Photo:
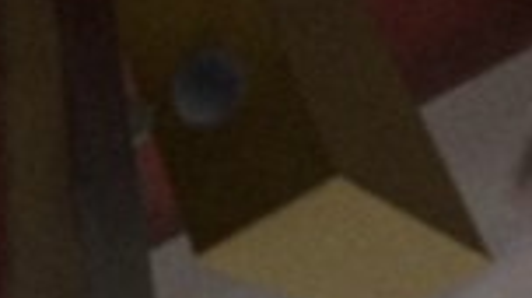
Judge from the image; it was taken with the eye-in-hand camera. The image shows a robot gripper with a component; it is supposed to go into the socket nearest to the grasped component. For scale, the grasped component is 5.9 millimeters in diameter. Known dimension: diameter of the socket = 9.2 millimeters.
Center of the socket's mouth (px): (205, 86)
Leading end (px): (130, 121)
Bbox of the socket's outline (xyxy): [174, 51, 237, 123]
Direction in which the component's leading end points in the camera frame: [0.34, 0.53, 0.77]
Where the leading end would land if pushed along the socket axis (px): (184, 147)
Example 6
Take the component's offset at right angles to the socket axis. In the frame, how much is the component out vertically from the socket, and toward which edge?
7.9 mm, toward the bottom edge
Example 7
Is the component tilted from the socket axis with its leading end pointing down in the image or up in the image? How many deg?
Can't tell exactly from this view: probably between 8° up and 23° down. I'd look again from closer, or from another side.
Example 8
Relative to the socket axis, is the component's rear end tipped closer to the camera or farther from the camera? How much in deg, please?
Unclear from this view: probably between 31° closer and 1° farther. I'd look again from closer, or from another side.
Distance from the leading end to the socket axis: 8.0 mm
